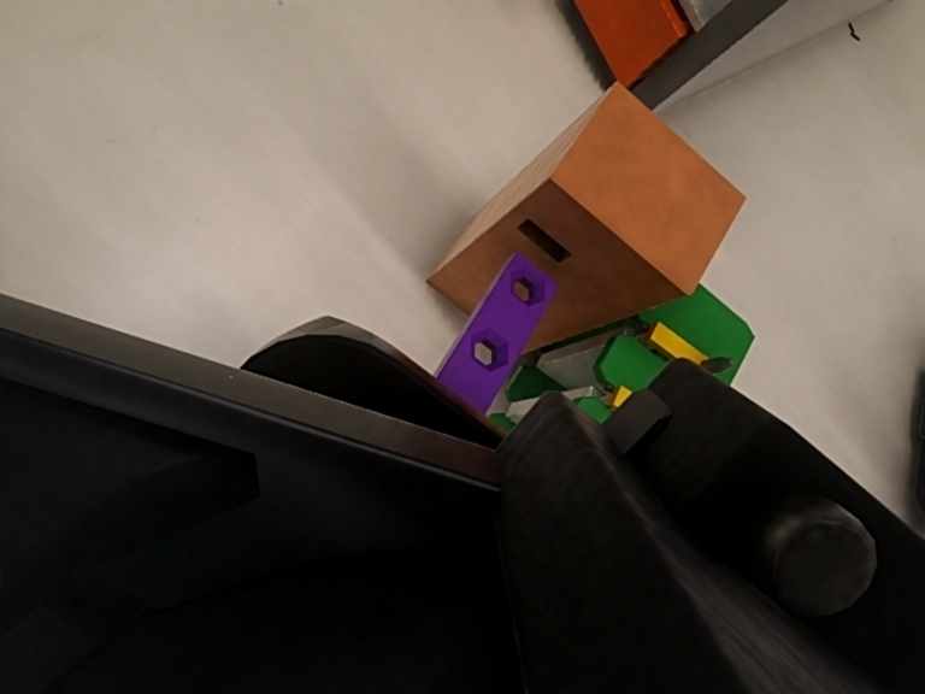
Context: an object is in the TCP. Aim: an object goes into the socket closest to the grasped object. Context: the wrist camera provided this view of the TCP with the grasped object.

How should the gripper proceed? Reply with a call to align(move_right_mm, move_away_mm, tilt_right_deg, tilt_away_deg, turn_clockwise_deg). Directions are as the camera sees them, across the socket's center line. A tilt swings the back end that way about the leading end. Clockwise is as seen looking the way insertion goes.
align(-1.7, -1.9, -2, 10, 1)
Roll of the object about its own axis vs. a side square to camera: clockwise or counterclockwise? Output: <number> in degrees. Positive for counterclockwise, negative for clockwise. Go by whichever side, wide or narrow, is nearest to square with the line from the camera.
-12
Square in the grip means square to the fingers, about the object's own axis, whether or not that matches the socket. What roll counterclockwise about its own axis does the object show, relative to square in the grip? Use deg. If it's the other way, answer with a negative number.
+1
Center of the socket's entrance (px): (543, 241)
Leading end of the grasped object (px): (531, 273)
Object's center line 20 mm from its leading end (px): (491, 341)
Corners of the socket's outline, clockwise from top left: (515, 227), (528, 218), (572, 255), (558, 263)
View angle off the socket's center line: 61°
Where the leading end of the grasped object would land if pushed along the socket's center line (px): (548, 249)
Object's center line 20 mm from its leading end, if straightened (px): (484, 344)
